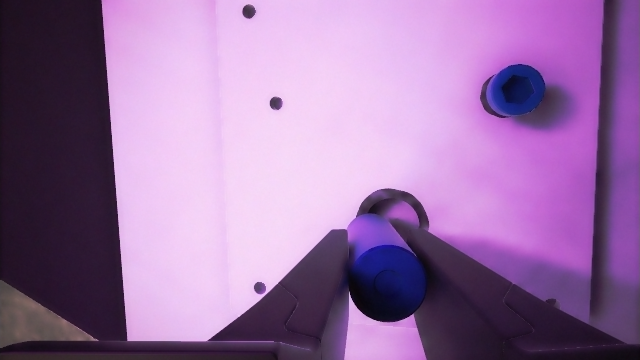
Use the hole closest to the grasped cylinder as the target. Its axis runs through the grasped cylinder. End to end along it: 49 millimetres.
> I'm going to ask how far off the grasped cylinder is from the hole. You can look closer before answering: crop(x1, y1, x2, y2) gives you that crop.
crop(270, 150, 440, 320)
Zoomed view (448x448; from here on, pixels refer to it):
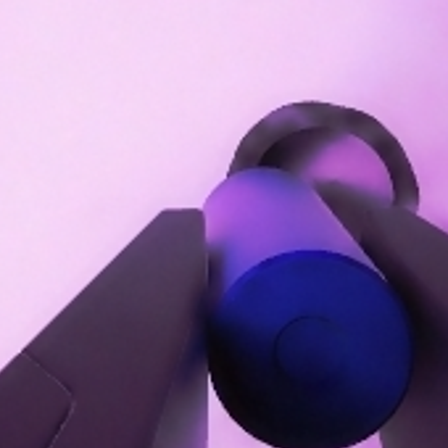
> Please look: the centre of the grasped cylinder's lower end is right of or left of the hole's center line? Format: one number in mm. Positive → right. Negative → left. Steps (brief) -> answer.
Leading end at [263, 232], hole at [320, 197]
Gap along the axis ≈ 1.7 mm
Pushed straight in, it lands at [264, 229]
Its miss has a component of 55.4 px left
Scale that way ≈ 8.55 px/mm
Offset = 55.4 / 8.55 = 6.5 mm
=> -6.5
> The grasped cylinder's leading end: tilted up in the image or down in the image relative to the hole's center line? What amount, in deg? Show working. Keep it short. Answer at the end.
Leading end at [263, 232]
30 mm back along its center line: [287, 293]
If it were straight, that would be at [227, 312]
The difference has a component of 20.8 px up in the image
At about 10.61 px/mm, that's 20.8 / 10.61 = 2.0 mm
Its rear end leans asin(2.0 / 30) = 4° that way, so its leading end points down in the image
=> Down, 4°
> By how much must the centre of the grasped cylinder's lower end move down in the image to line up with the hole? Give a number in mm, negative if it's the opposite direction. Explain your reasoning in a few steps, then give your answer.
Leading end at [263, 232], hole at [320, 197]
Gap along the axis ≈ 1.7 mm
Pushed straight in, it lands at [264, 229]
Its miss has a component of 34.7 px down in the image
Scale that way ≈ 8.31 px/mm
Offset = 34.7 / 8.31 = 4.2 mm
=> -4.2
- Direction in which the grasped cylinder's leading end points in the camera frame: [0.04, -0.05, 1.00]
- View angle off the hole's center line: 13°
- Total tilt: 11°
